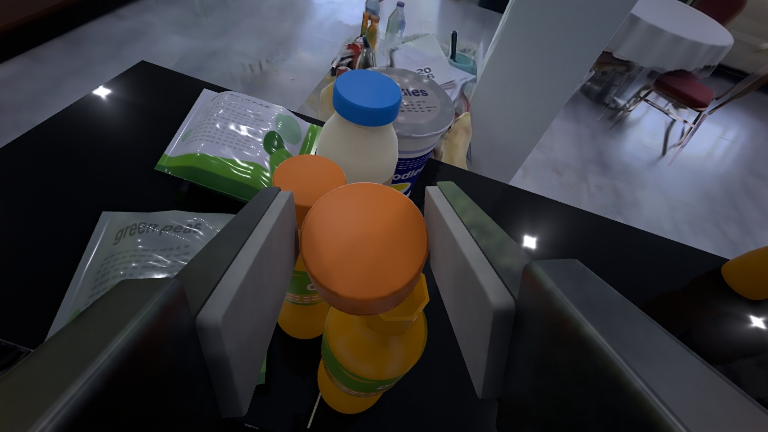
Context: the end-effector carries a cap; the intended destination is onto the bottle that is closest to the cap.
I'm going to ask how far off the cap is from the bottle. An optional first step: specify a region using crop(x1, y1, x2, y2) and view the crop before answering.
crop(220, 170, 470, 420)
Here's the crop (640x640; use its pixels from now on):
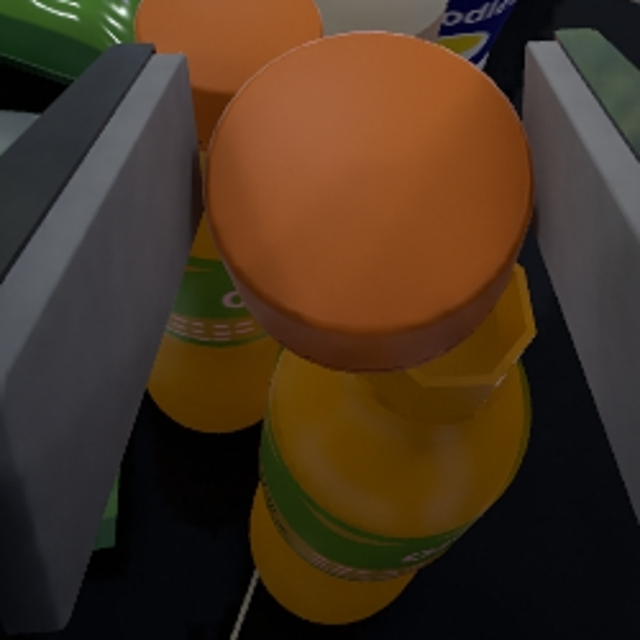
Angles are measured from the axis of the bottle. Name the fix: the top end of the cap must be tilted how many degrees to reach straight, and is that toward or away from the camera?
13.0 degrees away from the camera
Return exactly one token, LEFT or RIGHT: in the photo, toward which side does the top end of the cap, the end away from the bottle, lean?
LEFT
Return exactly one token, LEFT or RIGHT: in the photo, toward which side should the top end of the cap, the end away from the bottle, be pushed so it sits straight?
RIGHT
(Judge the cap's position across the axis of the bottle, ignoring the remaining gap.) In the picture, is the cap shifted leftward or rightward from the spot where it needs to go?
It's shifted leftward.
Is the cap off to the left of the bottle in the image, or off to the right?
It's off to the left.
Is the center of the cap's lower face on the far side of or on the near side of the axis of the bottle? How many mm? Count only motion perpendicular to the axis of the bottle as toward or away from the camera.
Near side, 10.9 mm
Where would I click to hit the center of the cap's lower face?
(372, 229)
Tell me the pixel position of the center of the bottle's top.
(449, 301)
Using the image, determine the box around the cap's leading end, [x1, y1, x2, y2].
[228, 103, 513, 375]
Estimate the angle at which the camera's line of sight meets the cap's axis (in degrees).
19.3°
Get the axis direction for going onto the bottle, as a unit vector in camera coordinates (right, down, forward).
[-0.19, 0.60, 0.78]
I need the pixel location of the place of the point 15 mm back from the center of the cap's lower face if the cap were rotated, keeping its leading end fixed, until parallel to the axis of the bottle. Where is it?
(394, 154)
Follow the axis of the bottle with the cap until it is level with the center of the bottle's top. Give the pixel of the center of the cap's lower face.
(341, 332)
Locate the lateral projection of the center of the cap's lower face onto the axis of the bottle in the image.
(501, 197)
